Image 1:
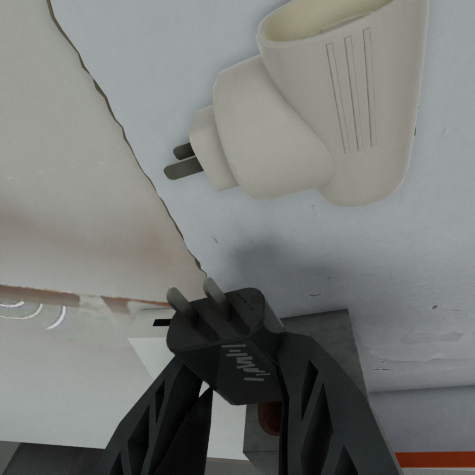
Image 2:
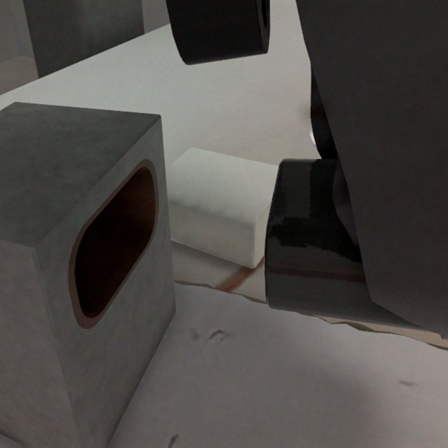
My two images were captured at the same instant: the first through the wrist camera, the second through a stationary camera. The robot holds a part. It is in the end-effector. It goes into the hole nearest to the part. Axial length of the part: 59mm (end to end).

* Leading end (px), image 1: (263, 377)
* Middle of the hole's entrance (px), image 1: (303, 403)
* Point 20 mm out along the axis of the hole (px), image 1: (292, 381)
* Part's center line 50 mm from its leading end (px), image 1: (201, 304)
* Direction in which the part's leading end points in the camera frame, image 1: [0.43, 0.71, 0.56]
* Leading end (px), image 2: (274, 226)
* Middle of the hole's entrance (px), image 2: (121, 237)
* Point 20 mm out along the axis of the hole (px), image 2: (204, 256)
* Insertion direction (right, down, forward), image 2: [-0.88, -0.13, 0.45]
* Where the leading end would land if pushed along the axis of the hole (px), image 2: (135, 201)
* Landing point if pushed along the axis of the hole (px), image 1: (284, 414)
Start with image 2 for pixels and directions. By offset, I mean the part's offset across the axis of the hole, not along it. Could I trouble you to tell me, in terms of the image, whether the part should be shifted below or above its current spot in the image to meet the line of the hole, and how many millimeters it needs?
Below, 8.9 mm
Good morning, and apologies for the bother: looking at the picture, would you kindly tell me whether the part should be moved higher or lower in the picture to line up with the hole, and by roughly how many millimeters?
Lower, by 8.9 mm
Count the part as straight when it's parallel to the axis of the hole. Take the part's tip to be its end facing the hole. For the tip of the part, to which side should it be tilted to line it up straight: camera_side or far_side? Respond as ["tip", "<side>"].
["tip", "far_side"]
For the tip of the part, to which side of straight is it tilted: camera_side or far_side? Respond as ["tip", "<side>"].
["tip", "camera_side"]
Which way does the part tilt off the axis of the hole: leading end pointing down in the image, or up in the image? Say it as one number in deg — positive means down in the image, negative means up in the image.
6
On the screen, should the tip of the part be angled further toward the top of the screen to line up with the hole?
Yes
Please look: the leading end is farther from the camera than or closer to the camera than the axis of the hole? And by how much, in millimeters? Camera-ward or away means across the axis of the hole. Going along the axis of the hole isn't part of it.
Farther, 4.1 mm
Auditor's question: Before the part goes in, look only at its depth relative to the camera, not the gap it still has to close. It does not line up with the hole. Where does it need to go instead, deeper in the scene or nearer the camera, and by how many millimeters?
Nearer the camera, 4.1 mm
